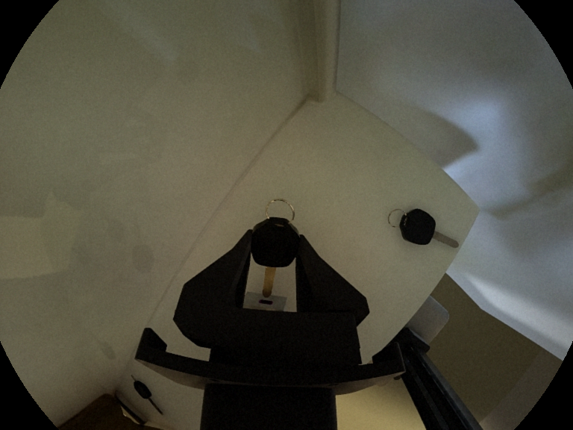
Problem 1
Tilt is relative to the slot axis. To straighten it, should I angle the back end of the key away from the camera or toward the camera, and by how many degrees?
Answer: Away from the camera, 12 degrees

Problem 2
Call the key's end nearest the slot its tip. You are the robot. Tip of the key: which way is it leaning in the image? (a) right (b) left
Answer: b

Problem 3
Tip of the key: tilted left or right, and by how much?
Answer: Left by 7°

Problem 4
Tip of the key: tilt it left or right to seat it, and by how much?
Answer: Right by 7°

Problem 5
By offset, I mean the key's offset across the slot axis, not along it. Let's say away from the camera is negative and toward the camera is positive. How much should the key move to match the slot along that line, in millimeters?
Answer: +2.3 mm

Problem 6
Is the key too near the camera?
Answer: No
